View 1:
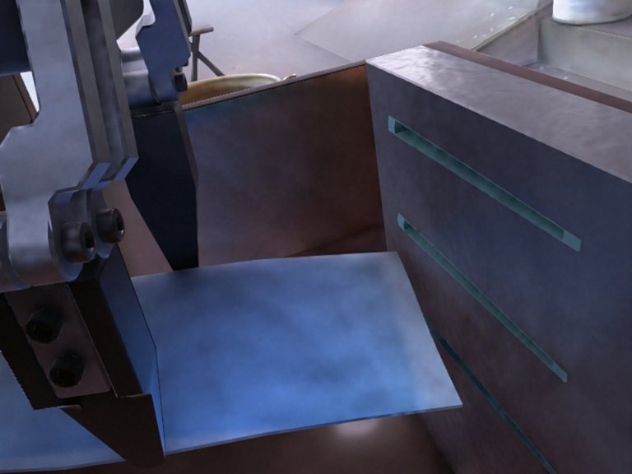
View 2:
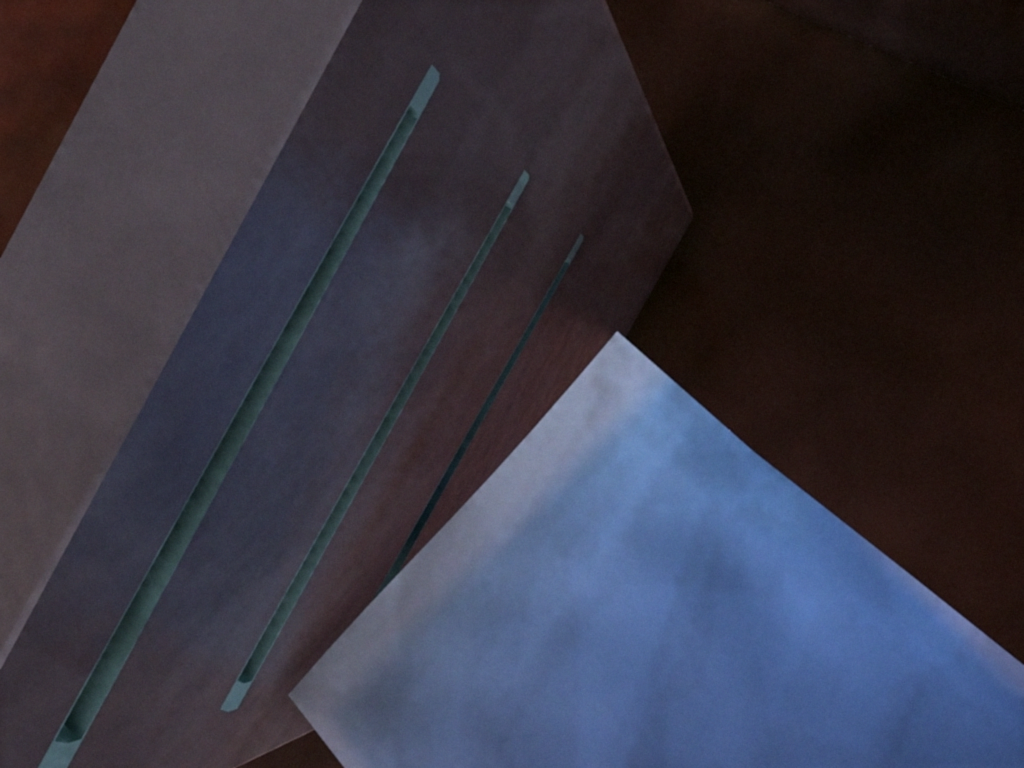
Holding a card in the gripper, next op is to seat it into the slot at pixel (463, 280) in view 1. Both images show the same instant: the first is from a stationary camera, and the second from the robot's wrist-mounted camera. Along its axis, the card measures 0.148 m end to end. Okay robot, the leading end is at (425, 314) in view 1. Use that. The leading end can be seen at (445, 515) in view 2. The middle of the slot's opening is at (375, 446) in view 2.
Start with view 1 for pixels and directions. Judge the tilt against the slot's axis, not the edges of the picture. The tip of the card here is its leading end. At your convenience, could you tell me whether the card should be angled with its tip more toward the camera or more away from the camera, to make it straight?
Away
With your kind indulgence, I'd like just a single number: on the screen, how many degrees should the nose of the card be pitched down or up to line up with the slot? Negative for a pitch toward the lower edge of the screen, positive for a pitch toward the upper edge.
+13°
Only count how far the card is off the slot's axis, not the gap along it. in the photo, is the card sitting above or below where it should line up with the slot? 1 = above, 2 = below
2
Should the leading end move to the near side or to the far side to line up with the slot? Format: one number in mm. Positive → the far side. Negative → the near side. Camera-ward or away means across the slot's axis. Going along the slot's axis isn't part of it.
-11.6
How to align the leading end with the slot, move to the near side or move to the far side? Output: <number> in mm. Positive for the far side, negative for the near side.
-11.6
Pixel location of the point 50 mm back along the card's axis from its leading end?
(255, 333)
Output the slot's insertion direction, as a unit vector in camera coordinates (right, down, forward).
[0.93, -0.30, 0.20]
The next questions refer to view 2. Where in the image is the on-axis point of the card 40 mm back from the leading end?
(644, 740)
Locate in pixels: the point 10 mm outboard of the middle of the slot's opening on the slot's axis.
(436, 484)
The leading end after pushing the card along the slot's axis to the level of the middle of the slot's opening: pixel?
(391, 480)
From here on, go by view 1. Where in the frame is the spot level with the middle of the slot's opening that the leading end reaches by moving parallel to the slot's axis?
(454, 303)
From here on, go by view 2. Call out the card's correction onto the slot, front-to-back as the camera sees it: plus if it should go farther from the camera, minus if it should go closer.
-12.4 mm
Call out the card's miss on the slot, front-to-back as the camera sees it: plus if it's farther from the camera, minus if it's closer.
+12.4 mm
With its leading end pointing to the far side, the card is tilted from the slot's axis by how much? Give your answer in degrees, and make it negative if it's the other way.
2
